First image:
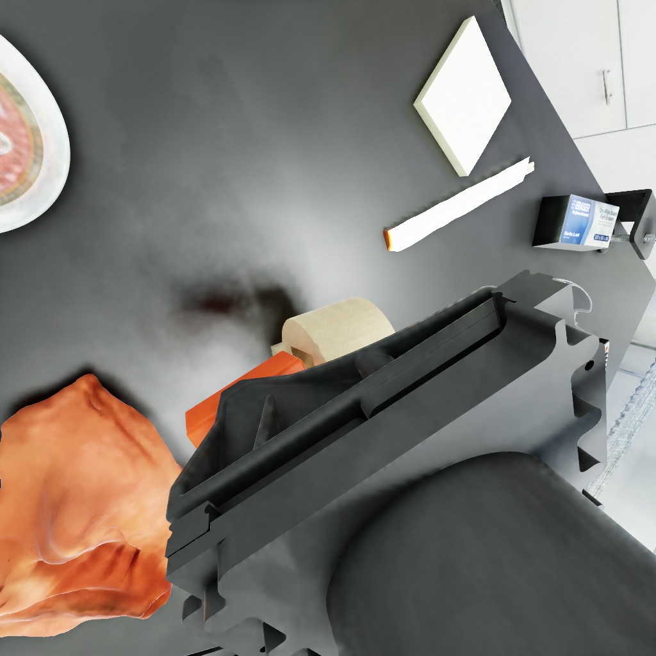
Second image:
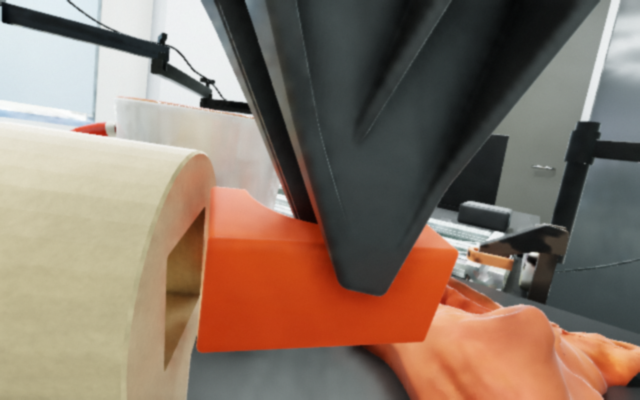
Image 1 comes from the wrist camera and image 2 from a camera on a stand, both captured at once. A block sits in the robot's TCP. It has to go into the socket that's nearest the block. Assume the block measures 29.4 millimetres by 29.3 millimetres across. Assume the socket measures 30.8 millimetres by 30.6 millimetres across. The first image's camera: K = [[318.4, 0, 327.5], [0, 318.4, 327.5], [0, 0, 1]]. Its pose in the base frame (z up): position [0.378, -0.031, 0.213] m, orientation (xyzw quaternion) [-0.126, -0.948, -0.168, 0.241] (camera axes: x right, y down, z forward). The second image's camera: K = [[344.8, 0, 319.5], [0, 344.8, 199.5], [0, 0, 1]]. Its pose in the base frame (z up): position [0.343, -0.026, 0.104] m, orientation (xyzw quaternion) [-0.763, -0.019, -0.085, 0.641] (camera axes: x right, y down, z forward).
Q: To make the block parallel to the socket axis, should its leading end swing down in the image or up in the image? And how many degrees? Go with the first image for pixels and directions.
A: Down, 11°
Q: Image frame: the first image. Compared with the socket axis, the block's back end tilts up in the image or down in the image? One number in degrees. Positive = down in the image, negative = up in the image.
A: 11
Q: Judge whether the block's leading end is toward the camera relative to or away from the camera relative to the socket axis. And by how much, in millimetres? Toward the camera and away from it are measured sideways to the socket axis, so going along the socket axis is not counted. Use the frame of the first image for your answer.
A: Toward, 8.9 mm
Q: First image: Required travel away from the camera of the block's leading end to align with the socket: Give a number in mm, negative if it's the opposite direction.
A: 8.9
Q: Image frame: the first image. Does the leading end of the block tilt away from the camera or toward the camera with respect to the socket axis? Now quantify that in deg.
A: Toward, 6°
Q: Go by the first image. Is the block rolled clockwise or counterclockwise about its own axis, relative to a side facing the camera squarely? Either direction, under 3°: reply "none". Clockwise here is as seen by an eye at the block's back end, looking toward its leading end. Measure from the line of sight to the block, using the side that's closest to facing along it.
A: Clockwise
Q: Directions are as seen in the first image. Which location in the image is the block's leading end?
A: (303, 375)
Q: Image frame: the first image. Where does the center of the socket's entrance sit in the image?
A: (306, 374)
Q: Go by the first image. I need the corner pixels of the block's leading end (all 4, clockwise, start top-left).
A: (282, 349), (300, 358), (327, 405), (306, 390)
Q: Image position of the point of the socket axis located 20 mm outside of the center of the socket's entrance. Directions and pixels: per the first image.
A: (274, 388)
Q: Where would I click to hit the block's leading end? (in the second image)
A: (203, 262)
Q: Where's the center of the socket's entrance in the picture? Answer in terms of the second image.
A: (186, 280)
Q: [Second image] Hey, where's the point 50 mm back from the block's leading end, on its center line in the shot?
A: (385, 267)
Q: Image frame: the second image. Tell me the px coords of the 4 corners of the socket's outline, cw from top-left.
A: (205, 205), (199, 295), (163, 374), (166, 257)
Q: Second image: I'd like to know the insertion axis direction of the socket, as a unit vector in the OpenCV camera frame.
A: [-0.98, -0.14, -0.11]
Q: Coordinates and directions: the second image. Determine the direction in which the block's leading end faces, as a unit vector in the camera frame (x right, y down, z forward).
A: [-0.94, -0.09, -0.32]
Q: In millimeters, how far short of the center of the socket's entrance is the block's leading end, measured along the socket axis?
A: 4.7 mm
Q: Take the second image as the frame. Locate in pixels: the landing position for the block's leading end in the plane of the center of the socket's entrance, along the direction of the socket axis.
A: (183, 259)
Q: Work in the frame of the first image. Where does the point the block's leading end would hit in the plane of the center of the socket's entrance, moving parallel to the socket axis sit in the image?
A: (311, 372)
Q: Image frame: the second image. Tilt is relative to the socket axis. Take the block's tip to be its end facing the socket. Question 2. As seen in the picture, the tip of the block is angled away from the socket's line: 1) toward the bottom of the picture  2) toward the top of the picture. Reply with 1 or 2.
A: 1
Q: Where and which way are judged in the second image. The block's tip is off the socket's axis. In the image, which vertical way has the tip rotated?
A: Down
